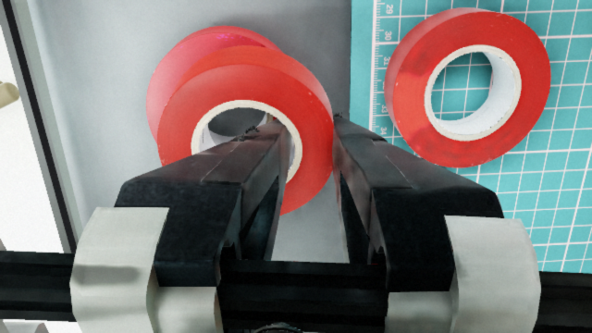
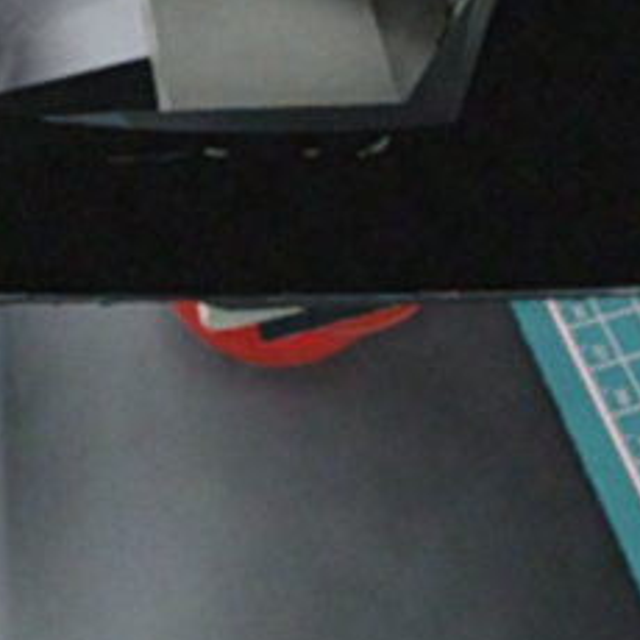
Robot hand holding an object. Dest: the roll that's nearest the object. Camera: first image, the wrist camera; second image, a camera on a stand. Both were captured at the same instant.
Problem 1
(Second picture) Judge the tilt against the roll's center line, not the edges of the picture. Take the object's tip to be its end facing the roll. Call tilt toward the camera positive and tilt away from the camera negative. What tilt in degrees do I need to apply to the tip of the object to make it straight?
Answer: +8°

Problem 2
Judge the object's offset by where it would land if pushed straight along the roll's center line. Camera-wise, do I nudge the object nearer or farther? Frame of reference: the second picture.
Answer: nearer

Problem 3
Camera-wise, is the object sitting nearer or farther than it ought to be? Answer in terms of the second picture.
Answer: farther
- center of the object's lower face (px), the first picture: [251, 125]
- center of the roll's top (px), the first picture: [225, 114]
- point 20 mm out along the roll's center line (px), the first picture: [220, 132]
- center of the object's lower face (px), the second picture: [325, 195]
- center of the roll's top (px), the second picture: [277, 214]
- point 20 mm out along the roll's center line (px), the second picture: [278, 172]
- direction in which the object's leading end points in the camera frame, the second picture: [-0.01, 0.36, 0.93]
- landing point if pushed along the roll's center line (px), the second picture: [322, 211]
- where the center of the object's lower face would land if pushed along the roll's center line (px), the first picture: [252, 117]

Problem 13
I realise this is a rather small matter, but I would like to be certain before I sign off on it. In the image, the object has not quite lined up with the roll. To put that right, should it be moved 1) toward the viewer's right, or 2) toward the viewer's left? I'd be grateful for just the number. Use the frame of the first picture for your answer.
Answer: 2

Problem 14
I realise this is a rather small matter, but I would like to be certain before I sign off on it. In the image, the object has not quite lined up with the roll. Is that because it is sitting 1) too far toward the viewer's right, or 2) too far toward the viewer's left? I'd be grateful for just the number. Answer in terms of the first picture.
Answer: 1

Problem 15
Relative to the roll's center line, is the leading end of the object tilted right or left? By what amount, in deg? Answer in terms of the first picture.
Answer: 0°
